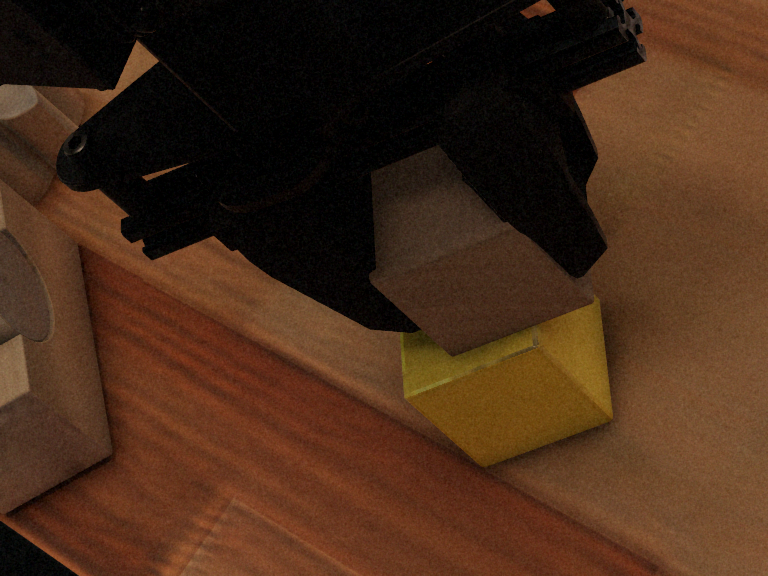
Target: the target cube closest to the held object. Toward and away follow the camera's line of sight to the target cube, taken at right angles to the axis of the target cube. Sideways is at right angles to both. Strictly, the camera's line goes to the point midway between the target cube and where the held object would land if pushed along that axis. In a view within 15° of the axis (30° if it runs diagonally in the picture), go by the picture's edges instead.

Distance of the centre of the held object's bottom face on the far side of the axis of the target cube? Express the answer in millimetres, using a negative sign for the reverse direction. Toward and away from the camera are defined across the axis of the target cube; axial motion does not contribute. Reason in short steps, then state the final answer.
Leading end at [517, 268], target cube at [464, 310]
Gap along the axis ≈ 0.3 mm
Pushed straight on, it lands at [517, 268]
Its miss has a component of 9.3 px towards the camera
Scale that way ≈ 3.93 px/mm
Offset = 9.3 / 3.93 = 2.4 mm
Final answer: -2.4

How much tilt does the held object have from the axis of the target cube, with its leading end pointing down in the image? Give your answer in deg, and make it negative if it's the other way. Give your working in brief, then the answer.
Leading end at [517, 268]
20 mm back along its center line: [463, 214]
If it were straight, that would be at [462, 213]
The difference has a component of 0.5 px down in the image
At about 5.57 px/mm, that's 0.5 / 5.57 = 0.1 mm
Its back end leans asin(0.1 / 20) = 0° that way
Final answer: 0
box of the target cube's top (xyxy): [392, 221, 539, 400]
